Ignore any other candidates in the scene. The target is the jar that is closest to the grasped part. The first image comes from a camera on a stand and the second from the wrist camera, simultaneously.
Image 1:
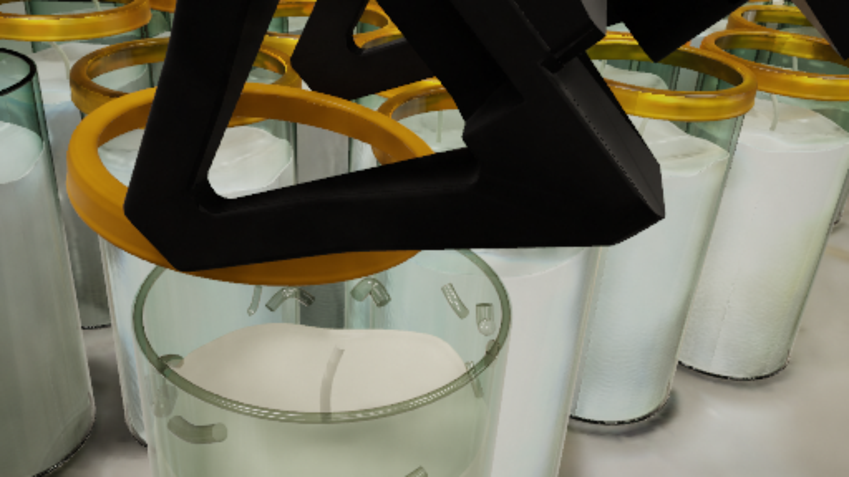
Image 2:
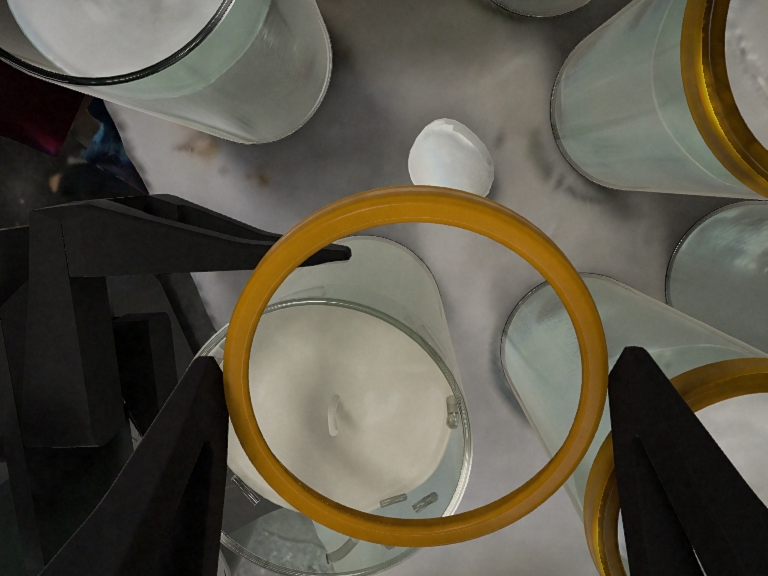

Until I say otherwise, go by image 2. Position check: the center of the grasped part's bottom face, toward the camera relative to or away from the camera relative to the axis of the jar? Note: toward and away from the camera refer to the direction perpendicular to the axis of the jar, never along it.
toward
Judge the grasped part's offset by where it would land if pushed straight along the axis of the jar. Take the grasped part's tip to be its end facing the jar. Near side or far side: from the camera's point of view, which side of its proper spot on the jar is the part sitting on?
Near side
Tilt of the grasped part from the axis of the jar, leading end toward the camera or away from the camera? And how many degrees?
toward, 6.2 deg
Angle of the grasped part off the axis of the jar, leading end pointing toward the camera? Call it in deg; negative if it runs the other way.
+6.2
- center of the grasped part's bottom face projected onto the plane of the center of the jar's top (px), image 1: [265, 224]
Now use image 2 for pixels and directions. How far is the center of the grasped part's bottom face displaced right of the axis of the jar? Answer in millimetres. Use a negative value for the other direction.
+17
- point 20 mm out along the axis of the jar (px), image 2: [305, 490]
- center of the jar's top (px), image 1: [327, 292]
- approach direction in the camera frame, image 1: [-0.06, 0.88, 0.48]
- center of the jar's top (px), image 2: [319, 446]
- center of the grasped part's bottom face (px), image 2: [413, 369]
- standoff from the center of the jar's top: 9 mm
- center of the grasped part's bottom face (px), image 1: [264, 185]
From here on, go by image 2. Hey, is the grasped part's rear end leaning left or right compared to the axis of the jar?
right
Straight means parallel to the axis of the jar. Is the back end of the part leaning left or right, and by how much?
Right, 1.9°
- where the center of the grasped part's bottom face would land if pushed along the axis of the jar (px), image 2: [412, 356]
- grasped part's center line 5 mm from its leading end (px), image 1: [266, 164]
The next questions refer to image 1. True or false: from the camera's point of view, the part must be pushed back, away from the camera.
False
